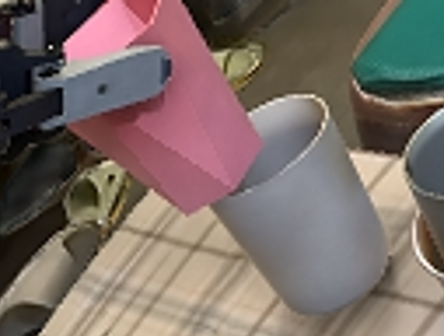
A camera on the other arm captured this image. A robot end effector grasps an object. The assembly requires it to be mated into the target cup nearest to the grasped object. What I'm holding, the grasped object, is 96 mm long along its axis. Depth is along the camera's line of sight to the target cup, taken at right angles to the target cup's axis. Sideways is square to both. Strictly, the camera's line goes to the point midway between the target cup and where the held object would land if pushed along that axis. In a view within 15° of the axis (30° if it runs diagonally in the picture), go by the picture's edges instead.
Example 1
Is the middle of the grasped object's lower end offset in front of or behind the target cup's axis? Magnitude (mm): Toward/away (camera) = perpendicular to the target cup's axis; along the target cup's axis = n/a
Can't tell exactly from this view: probably between 8.0 mm in front and 7.0 mm behind. A closer look or another angle would help.
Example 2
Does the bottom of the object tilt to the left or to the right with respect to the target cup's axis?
right
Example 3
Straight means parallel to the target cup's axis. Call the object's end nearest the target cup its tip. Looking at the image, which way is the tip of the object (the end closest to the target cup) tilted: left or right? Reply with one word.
right
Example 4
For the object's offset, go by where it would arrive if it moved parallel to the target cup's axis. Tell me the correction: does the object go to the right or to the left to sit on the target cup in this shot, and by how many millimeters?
To the right, 23.4 millimeters
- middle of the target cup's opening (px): [259, 144]
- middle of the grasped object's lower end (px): [216, 169]
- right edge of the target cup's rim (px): [322, 103]
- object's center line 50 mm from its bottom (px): [158, 104]
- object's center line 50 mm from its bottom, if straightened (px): [167, 95]
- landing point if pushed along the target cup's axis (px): [220, 176]
